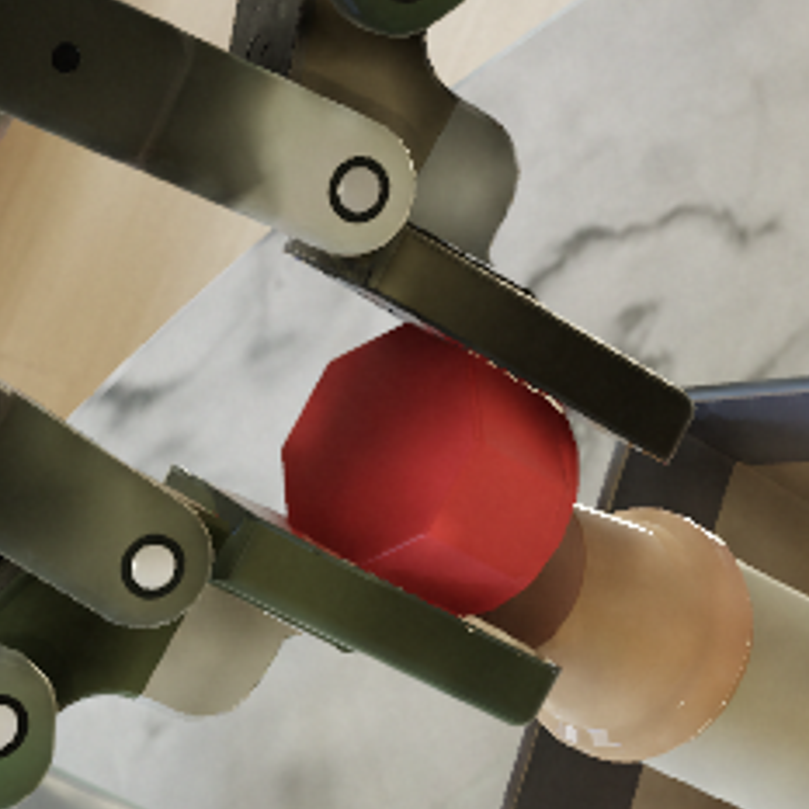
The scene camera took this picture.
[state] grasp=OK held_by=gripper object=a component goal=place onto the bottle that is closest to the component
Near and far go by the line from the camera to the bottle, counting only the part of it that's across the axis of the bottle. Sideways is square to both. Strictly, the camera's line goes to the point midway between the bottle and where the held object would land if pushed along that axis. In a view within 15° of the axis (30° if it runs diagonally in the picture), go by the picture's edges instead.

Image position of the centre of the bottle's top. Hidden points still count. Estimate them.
(513, 575)
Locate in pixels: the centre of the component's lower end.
(479, 499)
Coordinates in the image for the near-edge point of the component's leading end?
(562, 540)
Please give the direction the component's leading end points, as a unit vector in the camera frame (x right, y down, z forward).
[0.58, 0.32, 0.75]
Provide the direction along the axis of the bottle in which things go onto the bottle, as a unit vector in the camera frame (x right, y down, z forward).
[0.57, 0.31, 0.76]
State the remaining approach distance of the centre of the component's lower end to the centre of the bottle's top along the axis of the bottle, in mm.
12.5 mm
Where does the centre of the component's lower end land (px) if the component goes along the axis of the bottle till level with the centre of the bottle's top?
(558, 540)
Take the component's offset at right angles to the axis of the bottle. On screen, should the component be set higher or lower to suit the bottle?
lower
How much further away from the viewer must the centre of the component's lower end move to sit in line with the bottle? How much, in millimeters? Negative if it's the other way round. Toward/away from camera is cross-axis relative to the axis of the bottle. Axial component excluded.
3.2
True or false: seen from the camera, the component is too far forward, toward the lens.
True
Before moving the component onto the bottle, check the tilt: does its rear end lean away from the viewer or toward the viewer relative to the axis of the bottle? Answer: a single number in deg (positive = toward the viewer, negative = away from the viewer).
-1
